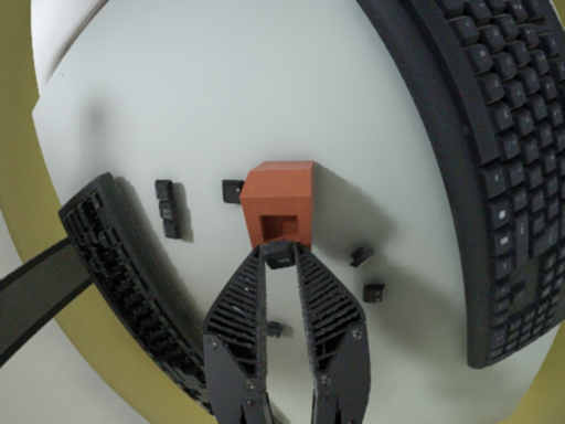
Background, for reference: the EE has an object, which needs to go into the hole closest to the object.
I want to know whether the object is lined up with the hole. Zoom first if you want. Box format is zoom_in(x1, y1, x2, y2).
zoom_in(230, 200, 350, 320)
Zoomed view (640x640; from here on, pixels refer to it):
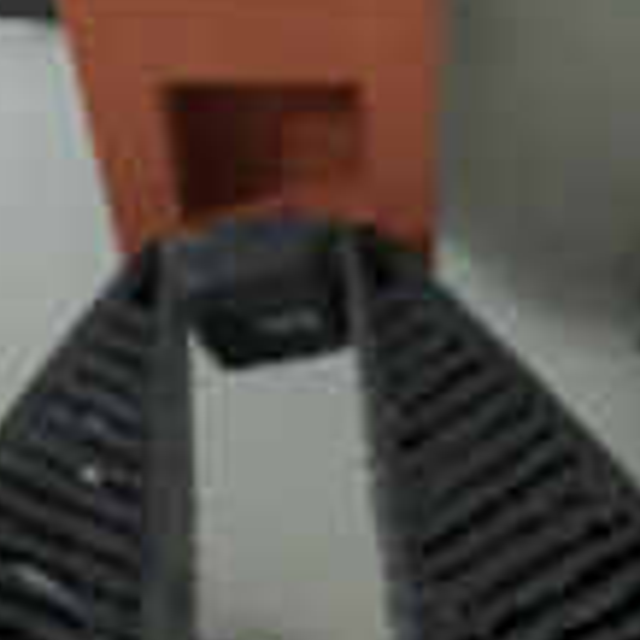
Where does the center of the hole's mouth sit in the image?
(265, 156)
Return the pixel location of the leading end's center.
(263, 247)
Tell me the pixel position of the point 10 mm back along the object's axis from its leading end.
(268, 321)
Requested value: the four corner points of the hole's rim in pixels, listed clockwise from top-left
(154, 82), (359, 80), (368, 224), (182, 223)
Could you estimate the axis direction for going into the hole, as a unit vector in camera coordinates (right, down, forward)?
[0.09, -0.64, 0.76]
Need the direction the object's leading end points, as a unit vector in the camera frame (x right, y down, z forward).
[-0.05, -0.64, 0.77]
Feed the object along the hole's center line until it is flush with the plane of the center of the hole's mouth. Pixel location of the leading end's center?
(266, 226)
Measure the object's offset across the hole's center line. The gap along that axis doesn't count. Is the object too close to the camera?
No.
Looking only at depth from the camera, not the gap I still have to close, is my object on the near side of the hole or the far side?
It's on the far side.
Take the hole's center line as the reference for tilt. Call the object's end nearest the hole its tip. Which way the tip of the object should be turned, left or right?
It should be turned to the right.
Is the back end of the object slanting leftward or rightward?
It slants rightward.
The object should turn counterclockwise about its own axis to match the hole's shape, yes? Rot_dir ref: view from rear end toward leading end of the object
No
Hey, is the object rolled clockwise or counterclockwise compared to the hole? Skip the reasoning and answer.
Counterclockwise
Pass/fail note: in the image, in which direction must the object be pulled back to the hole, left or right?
Left
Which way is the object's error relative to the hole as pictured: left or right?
Right
